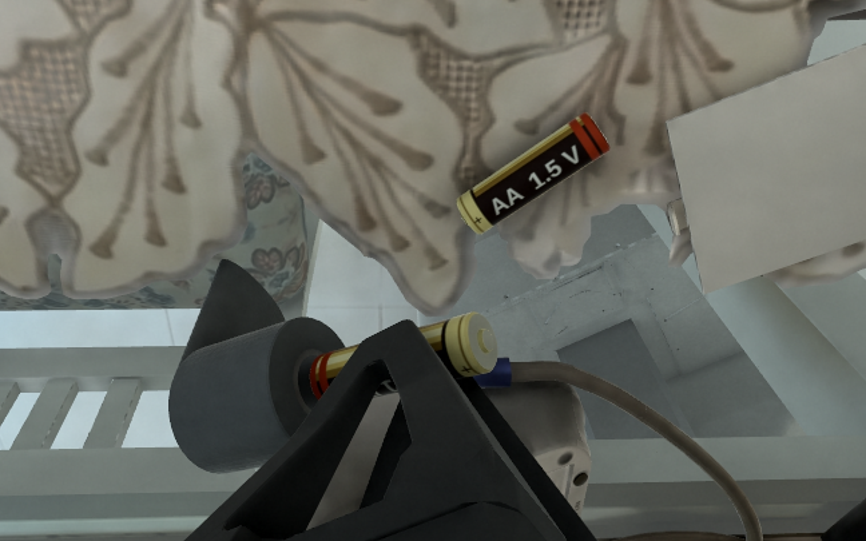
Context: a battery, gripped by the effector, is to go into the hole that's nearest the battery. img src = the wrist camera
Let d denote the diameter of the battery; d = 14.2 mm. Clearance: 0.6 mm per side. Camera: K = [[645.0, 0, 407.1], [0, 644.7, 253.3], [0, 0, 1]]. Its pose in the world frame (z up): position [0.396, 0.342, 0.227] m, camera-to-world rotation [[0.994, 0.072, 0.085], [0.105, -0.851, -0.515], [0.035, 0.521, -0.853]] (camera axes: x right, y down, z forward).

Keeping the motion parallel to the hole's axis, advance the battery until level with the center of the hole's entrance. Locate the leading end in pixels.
(322, 381)
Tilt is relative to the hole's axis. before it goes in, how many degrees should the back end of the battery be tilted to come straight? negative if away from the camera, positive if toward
-3°
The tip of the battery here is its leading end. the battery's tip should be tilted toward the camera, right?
yes
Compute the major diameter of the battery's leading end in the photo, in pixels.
54
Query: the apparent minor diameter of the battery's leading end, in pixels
35
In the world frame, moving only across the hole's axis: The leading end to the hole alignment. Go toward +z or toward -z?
+z
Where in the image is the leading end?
(326, 380)
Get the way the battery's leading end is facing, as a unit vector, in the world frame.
[-0.73, -0.60, -0.33]
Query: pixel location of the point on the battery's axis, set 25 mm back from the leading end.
(400, 362)
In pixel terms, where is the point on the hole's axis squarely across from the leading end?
(321, 382)
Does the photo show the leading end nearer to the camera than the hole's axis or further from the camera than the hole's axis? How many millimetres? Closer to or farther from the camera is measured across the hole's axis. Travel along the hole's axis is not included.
2.1 mm further
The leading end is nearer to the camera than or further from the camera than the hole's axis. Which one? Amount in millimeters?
2.1 mm further
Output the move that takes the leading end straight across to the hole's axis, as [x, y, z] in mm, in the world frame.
[-1.2, 0.7, 1.7]
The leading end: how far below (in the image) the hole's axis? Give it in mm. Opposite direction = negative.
-0.2
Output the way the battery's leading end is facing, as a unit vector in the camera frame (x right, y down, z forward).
[-0.80, 0.29, 0.52]
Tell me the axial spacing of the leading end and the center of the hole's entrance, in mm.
1.5
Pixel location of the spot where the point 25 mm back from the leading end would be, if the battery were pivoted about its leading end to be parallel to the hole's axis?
(403, 361)
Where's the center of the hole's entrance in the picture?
(317, 383)
